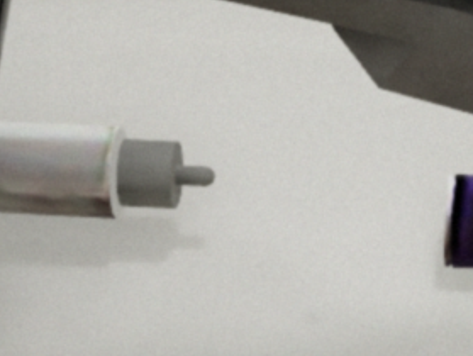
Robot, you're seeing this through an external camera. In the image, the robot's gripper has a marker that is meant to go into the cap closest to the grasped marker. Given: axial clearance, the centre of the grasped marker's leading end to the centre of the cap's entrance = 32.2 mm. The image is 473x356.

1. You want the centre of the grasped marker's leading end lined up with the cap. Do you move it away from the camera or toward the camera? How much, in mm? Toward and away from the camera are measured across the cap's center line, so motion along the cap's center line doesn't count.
Can't tell exactly from this view: somewhere between 2.0 mm toward and 16.0 mm away. I'd look again from closer, or from another side.

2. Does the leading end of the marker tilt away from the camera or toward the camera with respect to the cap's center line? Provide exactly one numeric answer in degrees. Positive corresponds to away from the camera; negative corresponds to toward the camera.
-1
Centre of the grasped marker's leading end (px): (215, 176)
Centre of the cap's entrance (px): (447, 220)
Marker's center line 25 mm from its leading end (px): (36, 168)
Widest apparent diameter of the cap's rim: 77 px
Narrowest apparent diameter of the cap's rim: 4 px
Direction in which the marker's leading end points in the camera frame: [1.00, 0.05, -0.08]
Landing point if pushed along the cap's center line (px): (448, 186)
